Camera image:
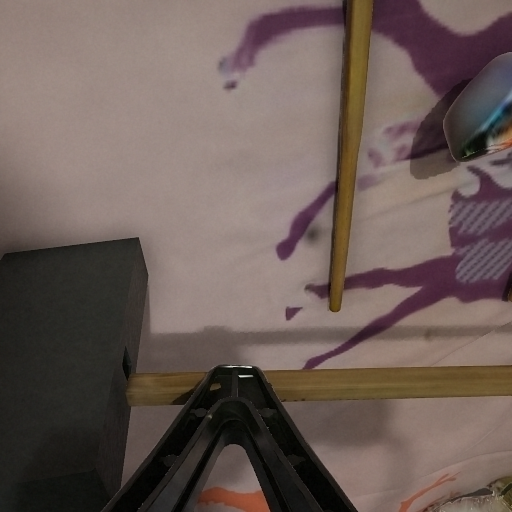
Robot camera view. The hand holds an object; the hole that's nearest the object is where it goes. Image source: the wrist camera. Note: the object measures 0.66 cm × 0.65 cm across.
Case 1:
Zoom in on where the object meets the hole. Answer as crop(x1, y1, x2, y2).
crop(60, 300, 250, 490)
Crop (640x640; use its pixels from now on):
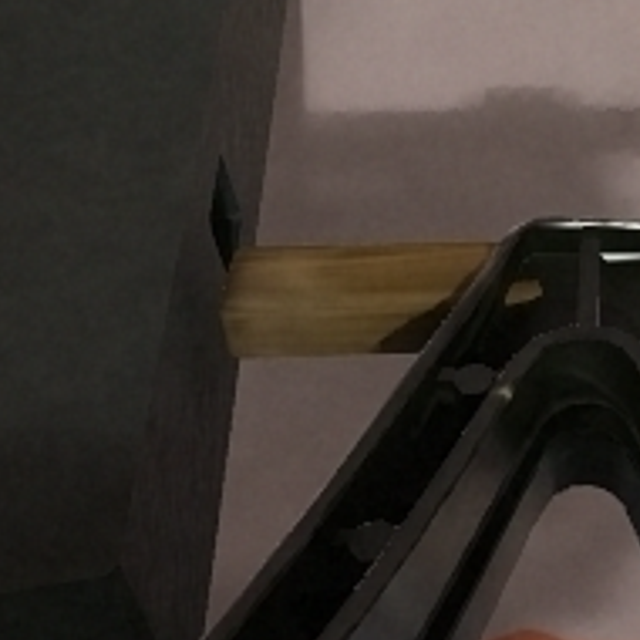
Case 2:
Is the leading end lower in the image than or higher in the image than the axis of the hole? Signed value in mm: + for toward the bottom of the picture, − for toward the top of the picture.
+7
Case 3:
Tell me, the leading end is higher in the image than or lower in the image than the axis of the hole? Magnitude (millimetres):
7 mm lower
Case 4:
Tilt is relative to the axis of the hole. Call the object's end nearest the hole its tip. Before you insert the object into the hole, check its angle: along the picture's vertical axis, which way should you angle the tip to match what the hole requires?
Down
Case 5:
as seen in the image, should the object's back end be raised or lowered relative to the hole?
it should be raised.
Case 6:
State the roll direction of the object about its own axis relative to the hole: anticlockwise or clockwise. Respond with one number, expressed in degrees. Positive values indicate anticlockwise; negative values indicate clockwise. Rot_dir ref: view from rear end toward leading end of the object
0
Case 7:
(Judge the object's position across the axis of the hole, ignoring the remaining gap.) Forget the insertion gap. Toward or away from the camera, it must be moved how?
Away from the camera
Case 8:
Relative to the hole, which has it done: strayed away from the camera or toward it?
toward
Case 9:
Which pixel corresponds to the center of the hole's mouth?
(226, 219)
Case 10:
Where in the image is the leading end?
(229, 302)
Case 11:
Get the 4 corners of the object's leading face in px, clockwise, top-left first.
(232, 242), (242, 297), (226, 363), (215, 308)
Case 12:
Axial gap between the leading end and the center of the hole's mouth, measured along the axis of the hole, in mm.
2 mm
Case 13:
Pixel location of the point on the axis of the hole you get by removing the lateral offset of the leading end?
(251, 215)
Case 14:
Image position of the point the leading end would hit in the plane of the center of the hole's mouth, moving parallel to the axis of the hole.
(201, 306)
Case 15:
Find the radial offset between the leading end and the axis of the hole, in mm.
12
